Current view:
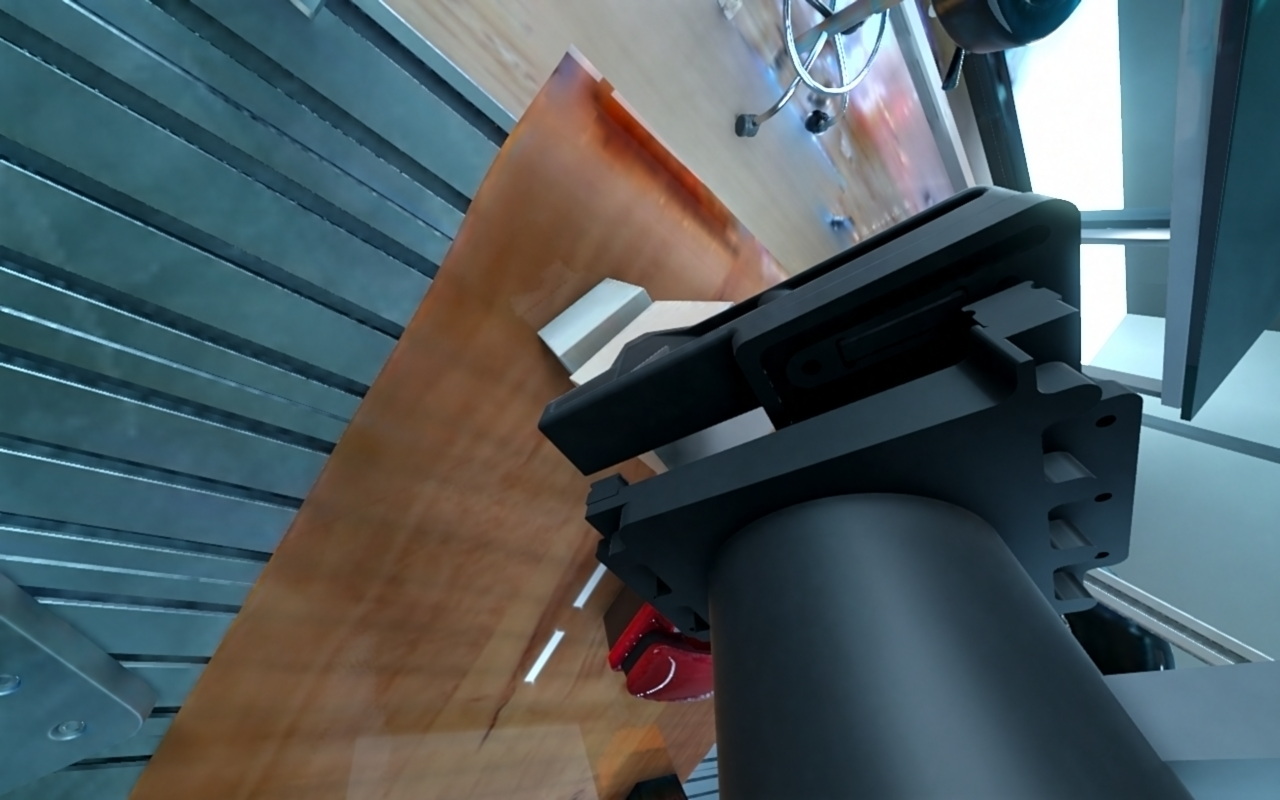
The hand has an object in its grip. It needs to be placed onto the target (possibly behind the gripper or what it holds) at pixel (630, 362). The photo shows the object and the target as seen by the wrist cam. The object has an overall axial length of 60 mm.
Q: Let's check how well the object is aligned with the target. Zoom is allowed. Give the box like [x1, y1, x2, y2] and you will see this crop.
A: [470, 270, 730, 530]
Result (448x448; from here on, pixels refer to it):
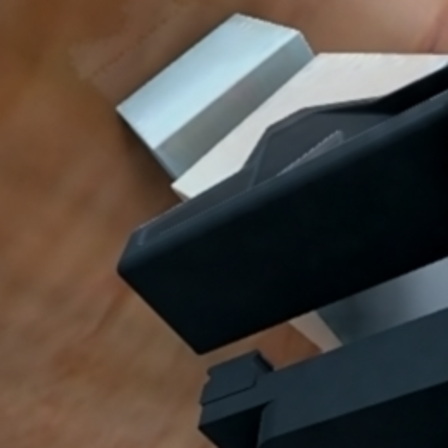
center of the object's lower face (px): [302, 192]
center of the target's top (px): [276, 159]
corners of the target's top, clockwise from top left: [150, 148], [300, 29], [381, 168], [254, 275]
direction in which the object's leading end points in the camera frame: [-0.44, -0.23, 0.87]
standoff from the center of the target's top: 22.3 mm
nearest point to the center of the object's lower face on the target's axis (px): [305, 179]
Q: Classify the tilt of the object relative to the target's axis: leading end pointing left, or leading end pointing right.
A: left
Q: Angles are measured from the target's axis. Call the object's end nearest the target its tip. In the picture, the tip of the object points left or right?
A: left
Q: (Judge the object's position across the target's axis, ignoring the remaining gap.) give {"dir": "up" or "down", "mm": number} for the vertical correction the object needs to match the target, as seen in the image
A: {"dir": "up", "mm": 3.8}
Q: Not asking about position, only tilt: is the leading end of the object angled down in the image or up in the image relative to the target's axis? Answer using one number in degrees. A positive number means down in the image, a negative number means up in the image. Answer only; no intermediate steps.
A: 8
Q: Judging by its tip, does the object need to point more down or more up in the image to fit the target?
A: up
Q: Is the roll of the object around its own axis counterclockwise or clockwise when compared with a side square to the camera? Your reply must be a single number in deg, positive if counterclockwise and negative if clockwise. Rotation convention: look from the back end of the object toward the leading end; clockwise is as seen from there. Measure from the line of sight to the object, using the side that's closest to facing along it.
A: -28
